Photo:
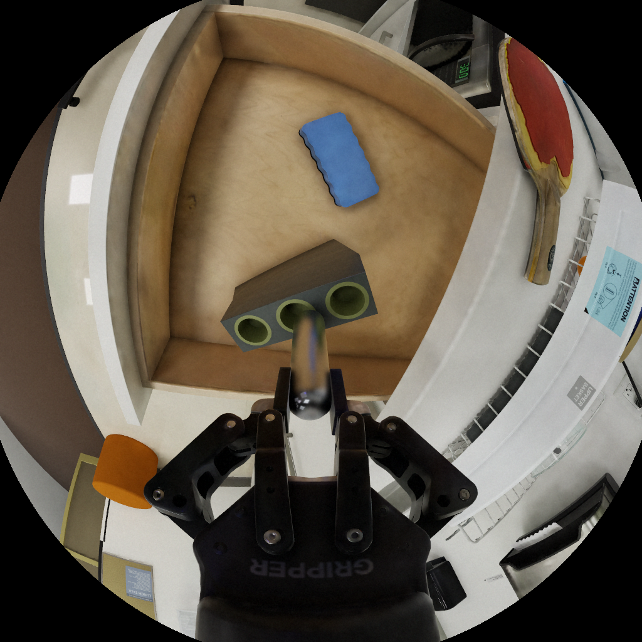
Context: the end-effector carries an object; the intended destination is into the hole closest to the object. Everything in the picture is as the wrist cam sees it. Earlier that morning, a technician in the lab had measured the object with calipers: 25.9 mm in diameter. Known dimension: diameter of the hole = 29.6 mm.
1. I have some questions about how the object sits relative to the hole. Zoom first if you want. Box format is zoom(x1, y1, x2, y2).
zoom(240, 290, 380, 430)
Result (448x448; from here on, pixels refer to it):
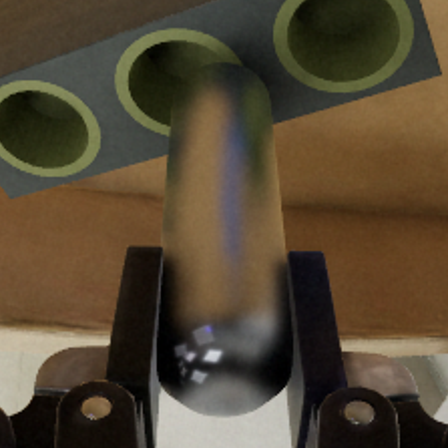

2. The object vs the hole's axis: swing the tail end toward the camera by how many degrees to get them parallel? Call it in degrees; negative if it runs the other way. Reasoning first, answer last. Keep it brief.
If it were straight, the object would be seen about 37° from end-on
It's seen about 33° from end-on
Its tail end leans 37 - 33 = 4° toward the camera, so its leading end points away from the camera
Answer: -4

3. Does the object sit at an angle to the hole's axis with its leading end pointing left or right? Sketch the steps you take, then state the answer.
Leading end at (221, 101)
50 mm back along its center line: (222, 229)
If it were straight, that would be at (208, 240)
The difference has a component of 12.8 px right
At about 4.64 px/mm, that's 12.8 / 4.64 = 2.8 mm
Its tail end leans asin(2.8 / 50) = 3° that way, so its leading end points left
Answer: left
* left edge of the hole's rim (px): (127, 78)
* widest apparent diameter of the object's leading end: 96 px
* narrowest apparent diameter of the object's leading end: 80 px
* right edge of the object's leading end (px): (268, 106)
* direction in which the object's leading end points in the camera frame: [-0.05, -0.54, 0.84]
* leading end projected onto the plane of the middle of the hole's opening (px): (222, 87)
